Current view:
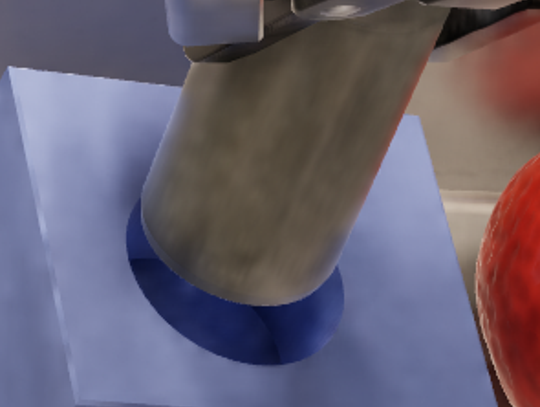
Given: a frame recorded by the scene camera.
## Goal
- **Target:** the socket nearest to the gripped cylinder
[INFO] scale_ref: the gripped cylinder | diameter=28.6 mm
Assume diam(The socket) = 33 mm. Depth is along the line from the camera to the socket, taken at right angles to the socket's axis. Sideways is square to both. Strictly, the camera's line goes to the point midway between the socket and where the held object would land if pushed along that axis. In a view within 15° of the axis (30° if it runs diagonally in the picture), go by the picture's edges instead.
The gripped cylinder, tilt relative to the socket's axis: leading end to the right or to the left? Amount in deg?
9° right

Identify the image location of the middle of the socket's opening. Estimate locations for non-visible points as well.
(236, 267)

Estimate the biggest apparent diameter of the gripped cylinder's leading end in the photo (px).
203

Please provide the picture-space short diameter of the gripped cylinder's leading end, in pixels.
126

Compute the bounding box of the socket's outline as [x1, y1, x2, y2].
[126, 172, 344, 365]

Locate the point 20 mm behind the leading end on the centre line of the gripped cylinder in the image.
(280, 130)

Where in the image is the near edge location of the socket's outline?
(187, 338)

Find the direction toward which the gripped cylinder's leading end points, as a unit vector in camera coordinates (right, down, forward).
[-0.34, 0.70, 0.62]

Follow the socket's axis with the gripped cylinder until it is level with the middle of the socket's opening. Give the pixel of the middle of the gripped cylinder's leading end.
(220, 259)
